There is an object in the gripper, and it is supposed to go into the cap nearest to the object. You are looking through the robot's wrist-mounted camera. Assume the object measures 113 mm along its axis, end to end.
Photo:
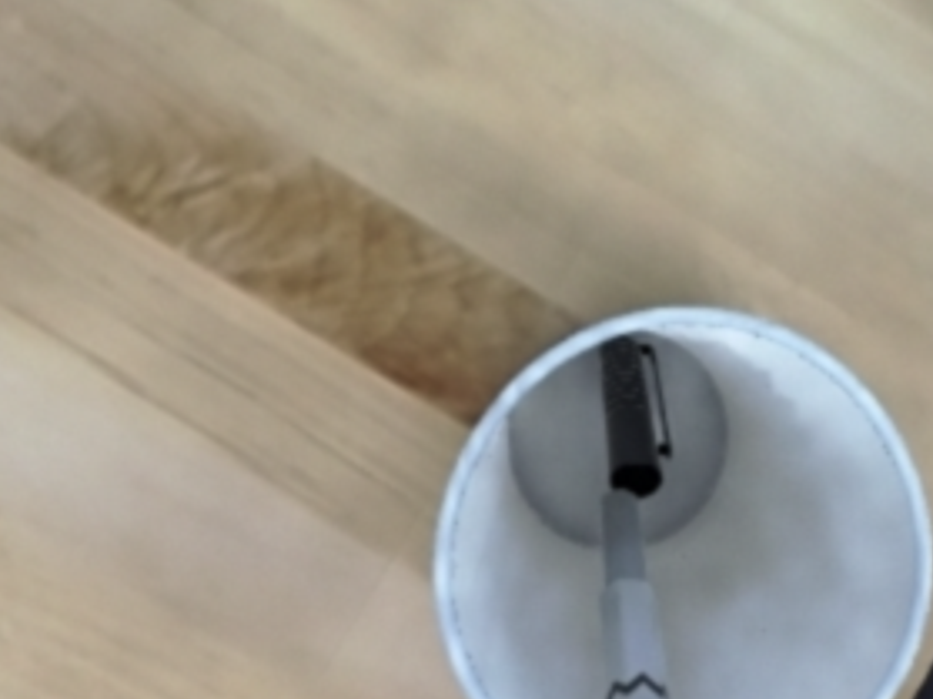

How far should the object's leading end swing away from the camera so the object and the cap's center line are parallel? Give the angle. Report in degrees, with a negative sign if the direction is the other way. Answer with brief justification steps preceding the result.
Leading end at (618, 504)
30 mm back along its center line: (629, 611)
If it were straight, that would be at (630, 624)
The difference has a component of 11.3 px towards the camera
At about 3.22 px/mm, that's 11.3 / 3.22 = 3.5 mm
Its tail end leans asin(3.5 / 30) = 7° that way, so its leading end points away from the camera
Answer: -7
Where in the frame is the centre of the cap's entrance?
(636, 481)
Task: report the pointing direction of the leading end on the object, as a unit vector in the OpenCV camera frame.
[-0.02, -0.40, 0.91]
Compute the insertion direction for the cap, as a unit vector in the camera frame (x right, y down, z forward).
[-0.03, -0.51, 0.86]
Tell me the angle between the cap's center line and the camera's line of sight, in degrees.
47 deg
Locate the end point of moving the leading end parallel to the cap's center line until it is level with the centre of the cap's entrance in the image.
(616, 486)
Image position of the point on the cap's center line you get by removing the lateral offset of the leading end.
(638, 499)
